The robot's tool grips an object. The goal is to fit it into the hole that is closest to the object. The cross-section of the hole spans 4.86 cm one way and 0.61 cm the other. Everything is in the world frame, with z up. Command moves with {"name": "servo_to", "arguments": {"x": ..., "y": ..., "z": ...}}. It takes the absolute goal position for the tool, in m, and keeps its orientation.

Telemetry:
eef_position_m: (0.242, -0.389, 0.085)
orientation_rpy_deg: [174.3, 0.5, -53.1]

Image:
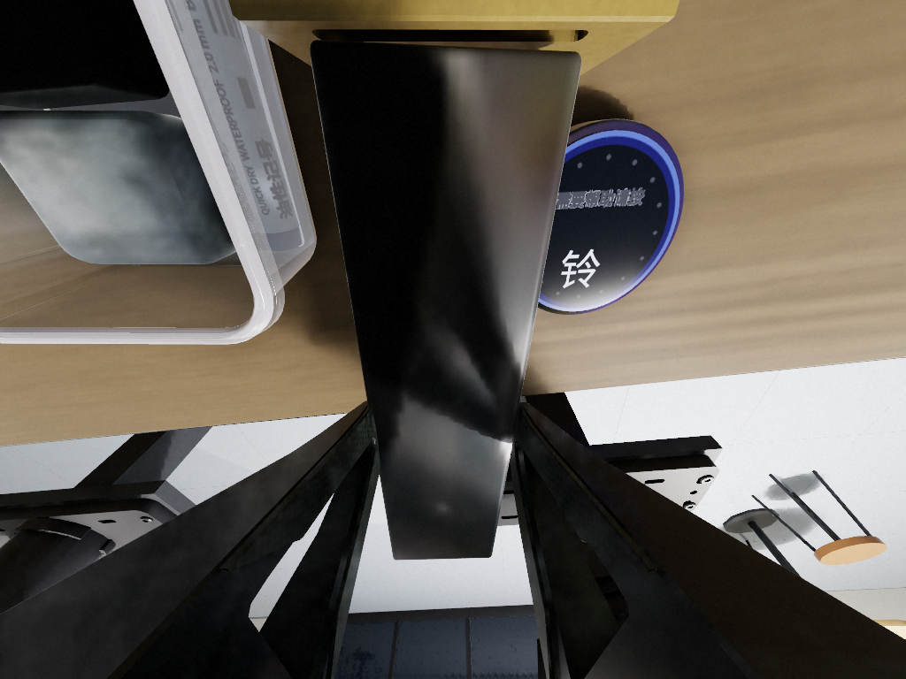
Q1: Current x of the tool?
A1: 0.242 m
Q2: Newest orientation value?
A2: [174.3, 0.5, -53.1]
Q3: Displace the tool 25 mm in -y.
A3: {"name": "servo_to", "arguments": {"x": 0.242, "y": -0.414, "z": 0.085}}
